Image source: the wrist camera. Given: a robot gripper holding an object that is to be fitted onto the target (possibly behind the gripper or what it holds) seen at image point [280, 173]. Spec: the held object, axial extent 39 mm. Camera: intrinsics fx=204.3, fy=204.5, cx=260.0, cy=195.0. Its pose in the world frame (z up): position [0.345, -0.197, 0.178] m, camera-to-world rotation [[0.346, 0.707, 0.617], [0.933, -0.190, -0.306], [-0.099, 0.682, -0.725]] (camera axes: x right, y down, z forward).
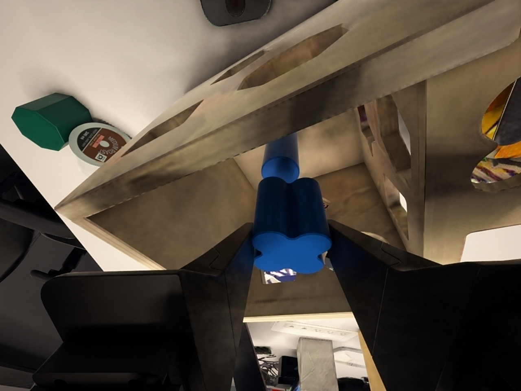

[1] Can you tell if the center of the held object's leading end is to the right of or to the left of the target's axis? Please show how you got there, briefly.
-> Leading end at (287, 199), target at (280, 173)
Gap along the axis ≈ 31.1 mm
Pushed straight on, it lands at (287, 170)
Its miss has a component of 7.3 px right
Scale that way ≈ 1.35 px/mm
Offset = 7.3 / 1.35 = 5.4 mm
Final answer: Right
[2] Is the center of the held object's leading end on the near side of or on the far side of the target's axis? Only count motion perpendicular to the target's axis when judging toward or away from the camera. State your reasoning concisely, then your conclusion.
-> Leading end at (287, 199), target at (280, 173)
Gap along the axis ≈ 31.1 mm
Pushed straight on, it lands at (287, 170)
Its miss has a component of 3.5 px to the near side
Scale that way ≈ 1.09 px/mm
Offset = 3.5 / 1.09 = 3.2 mm
Final answer: Near side
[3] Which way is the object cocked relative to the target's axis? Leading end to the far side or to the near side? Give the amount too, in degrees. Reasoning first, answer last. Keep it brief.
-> Leading end at (287, 199)
30 mm back along its center line: (288, 239)
If it were straight, that would be at (287, 239)
The difference has a component of 0.1 px to the far side
At about 1.12 px/mm, that's 0.1 / 1.12 = 0.1 mm
Its tail end leans asin(0.1 / 30) = 0° that way
Final answer: 0°
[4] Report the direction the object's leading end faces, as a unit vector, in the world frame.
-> [-0.01, -0.03, -1.00]
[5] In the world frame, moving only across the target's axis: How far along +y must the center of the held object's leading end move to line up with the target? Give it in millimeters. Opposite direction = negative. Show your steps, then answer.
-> Move right ≈ -5.4 mm, along [0.29, 0.96, 0.00]
Move to the far side ≈ 3.2 mm, along [0.96, -0.29, 0.00]
y: -5.4 × 0.96 + 3.2 × -0.29 = -6.1 mm
Final answer: -6.1
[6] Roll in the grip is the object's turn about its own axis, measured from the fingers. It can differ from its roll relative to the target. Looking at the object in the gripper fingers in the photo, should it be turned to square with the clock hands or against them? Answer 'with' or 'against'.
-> against
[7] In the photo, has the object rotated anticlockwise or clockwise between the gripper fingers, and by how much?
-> It has rotated 3° clockwise between the fingers.
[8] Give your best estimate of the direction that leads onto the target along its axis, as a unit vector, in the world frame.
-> [0.00, 0.00, -1.00]
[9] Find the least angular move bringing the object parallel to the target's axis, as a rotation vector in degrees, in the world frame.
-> [2, -1, 0]
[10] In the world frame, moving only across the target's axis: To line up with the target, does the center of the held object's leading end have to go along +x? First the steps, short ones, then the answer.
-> Move right ≈ -5.4 mm, along [0.29, 0.96, 0.00]
Move to the far side ≈ 3.2 mm, along [0.96, -0.29, 0.00]
x: -5.4 × 0.29 + 3.2 × 0.96 = 1.5 mm
Final answer: Yes
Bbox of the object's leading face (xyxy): [257, 175, 322, 219]
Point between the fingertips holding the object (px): (284, 230)
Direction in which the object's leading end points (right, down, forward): [0.07, -0.68, 0.73]
